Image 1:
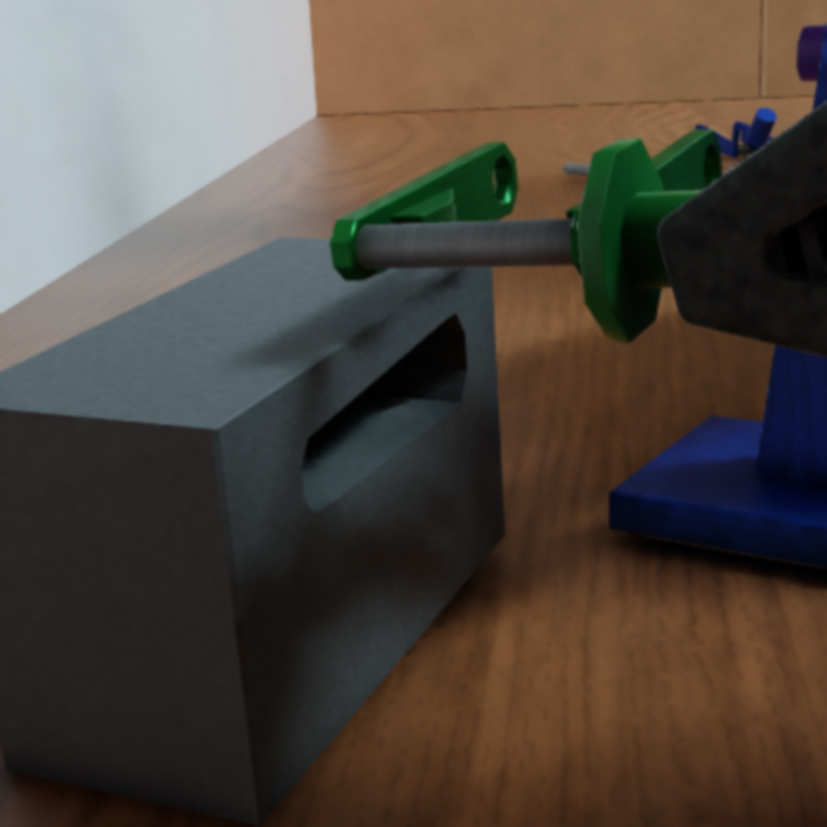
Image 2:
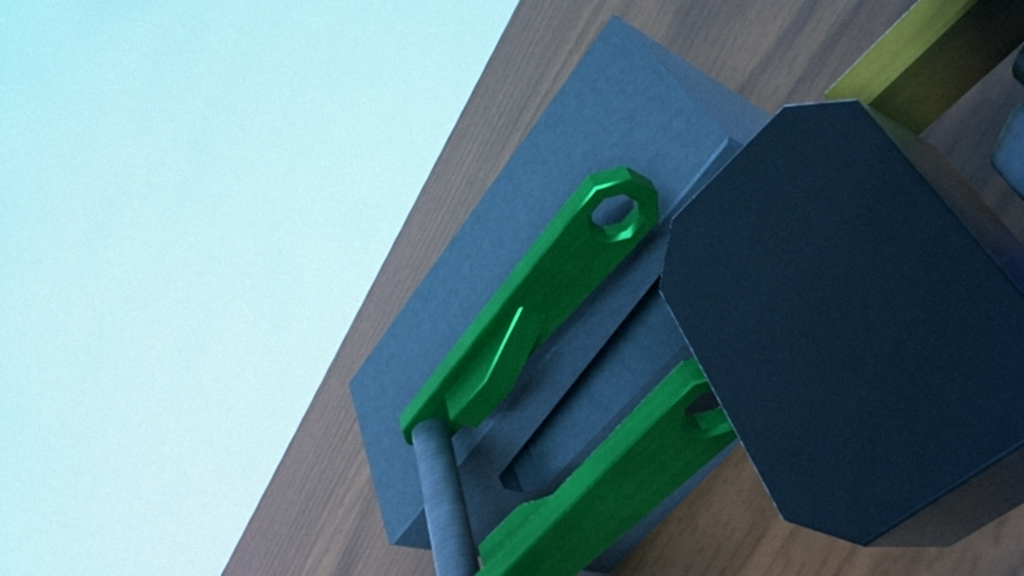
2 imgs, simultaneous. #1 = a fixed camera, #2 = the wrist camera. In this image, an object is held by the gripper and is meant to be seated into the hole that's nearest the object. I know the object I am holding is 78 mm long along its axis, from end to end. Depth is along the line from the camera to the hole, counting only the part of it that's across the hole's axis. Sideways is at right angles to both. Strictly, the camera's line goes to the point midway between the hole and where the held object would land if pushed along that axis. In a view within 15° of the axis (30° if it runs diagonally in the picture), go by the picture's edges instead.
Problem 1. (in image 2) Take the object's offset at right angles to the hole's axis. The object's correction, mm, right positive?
10.8 mm
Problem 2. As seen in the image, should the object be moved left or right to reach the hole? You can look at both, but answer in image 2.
Right
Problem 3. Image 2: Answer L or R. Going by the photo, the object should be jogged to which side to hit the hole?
R
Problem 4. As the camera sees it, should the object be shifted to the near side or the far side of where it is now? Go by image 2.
the far side
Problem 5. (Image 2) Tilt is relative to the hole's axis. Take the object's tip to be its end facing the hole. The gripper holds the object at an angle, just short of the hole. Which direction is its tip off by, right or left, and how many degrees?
Right, 5 degrees
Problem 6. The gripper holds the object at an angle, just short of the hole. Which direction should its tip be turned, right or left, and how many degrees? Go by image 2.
Left, 5 degrees
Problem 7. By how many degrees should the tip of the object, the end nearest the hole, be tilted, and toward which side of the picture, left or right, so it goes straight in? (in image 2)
5° to the left
